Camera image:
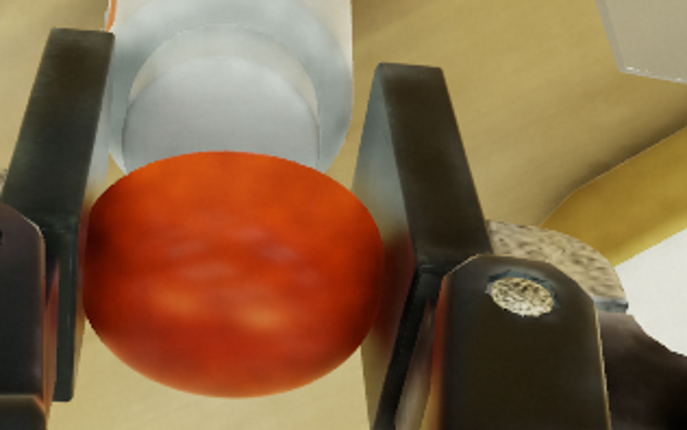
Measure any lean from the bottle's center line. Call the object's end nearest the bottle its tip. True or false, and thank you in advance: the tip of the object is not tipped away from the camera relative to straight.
True

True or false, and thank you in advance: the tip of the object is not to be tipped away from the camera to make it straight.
False

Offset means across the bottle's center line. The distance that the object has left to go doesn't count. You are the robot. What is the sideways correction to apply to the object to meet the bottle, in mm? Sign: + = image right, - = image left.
-2 mm

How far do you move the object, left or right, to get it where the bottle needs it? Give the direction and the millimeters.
2 mm left

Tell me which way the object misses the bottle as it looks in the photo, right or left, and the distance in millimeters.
Right, 2 millimeters

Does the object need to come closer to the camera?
Yes.

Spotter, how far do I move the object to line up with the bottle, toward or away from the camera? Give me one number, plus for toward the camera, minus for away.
+2 mm
